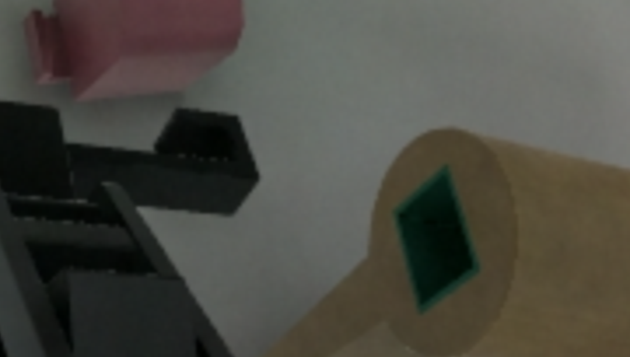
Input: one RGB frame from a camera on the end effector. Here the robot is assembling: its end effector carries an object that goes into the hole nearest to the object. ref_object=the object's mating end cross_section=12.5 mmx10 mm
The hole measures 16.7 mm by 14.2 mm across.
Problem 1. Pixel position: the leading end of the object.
(236, 165)

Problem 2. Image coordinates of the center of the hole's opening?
(433, 238)

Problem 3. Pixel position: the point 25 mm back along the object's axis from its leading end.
(88, 148)

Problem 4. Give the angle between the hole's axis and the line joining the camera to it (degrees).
54.8°

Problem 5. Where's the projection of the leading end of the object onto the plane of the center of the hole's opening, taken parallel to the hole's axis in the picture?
(445, 212)

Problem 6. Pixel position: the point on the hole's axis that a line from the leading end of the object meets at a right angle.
(225, 192)

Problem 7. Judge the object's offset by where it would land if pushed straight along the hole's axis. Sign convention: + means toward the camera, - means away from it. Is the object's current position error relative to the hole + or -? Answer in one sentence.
The error is +.

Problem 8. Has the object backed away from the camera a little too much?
No

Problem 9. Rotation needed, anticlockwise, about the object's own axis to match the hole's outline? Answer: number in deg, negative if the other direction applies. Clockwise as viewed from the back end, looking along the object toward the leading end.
-5.7

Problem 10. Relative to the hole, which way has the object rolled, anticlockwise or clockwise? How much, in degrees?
Anticlockwise, 5.7°

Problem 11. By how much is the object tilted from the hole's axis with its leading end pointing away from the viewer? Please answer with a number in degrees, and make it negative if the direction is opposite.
+4.2

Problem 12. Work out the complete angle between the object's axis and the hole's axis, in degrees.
6.9°
